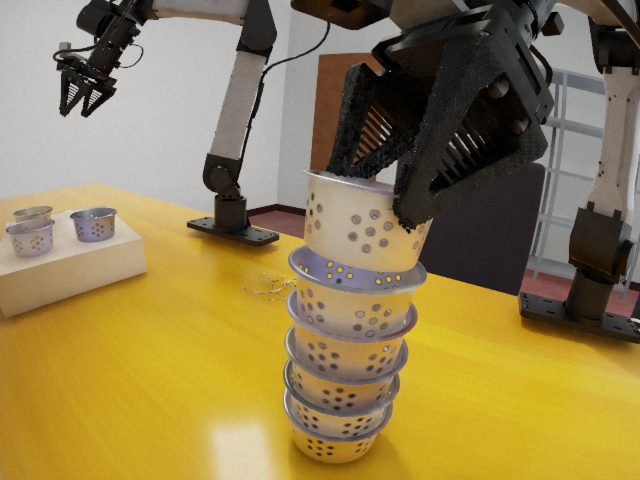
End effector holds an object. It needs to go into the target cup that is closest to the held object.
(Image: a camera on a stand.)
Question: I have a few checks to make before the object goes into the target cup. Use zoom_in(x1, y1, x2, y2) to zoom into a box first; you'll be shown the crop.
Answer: zoom_in(260, 70, 490, 300)
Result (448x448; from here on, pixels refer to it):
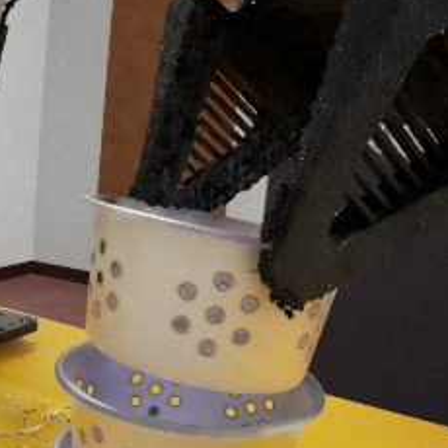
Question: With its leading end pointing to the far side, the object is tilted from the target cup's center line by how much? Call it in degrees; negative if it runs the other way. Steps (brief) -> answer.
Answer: If it were straight, the object would be seen about 72° from end-on
It's seen about 75° from end-on
Its top leans 75 - 72 = 3° to the far side, so its leading end points to the near side
So: -3
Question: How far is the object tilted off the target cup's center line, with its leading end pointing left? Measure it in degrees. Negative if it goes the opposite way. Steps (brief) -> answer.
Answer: Leading end at (194,354)
30 mm back along its center line: (218,245)
If it were straight, that would be at (206,244)
The difference has a component of 11.7 px right
At about 3.87 px/mm, that's 11.7 / 3.87 = 3.0 mm
Its top leans asin(3.0 / 30) = 6° that way, so its leading end points left
So: 6
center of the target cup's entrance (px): (191,372)
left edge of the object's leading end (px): (87,331)
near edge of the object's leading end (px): (190,389)
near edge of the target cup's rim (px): (185,423)
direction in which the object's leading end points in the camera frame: [-0.19, 0.95, 0.25]
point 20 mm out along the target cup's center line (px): (200,301)
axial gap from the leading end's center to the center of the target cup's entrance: 5.5 mm
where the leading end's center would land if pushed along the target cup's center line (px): (191,374)
